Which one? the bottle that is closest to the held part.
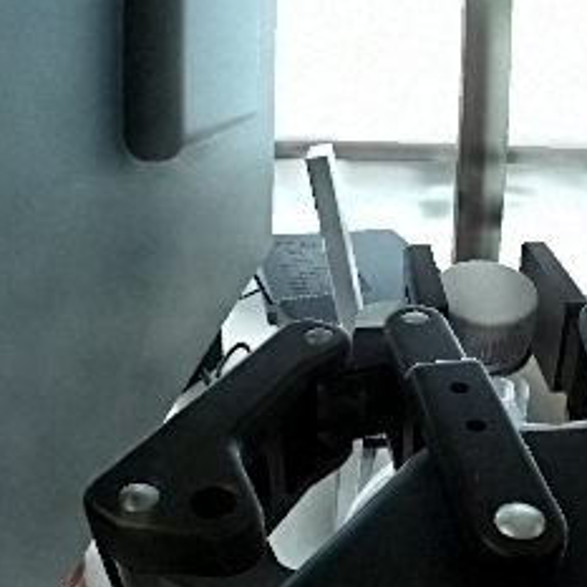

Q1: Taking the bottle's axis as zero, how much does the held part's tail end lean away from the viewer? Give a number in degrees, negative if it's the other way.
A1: -18
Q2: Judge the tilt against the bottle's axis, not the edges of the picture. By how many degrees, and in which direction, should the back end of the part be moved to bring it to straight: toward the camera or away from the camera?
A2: 18°, away from the camera
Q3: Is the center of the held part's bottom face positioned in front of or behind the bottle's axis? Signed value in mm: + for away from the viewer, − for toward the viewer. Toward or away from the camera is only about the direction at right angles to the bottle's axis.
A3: +5
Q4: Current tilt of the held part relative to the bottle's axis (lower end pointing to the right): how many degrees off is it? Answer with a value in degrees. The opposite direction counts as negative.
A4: -2
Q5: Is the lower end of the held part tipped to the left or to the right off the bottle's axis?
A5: Left
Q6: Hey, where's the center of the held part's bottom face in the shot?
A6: [478, 342]
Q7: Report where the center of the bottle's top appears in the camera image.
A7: [473, 386]
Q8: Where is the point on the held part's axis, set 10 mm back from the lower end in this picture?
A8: [483, 310]
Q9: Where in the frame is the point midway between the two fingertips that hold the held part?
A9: [473, 277]
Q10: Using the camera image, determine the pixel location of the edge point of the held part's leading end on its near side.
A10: [473, 380]
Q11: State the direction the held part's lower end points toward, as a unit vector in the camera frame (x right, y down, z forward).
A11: [0.01, 0.85, 0.53]
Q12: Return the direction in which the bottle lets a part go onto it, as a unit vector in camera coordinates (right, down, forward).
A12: [-0.02, 0.97, 0.24]
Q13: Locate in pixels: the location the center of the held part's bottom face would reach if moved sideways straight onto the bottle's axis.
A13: [477, 350]
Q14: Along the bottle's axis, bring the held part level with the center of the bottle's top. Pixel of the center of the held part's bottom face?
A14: [474, 378]
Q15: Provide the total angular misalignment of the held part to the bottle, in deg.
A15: 18°
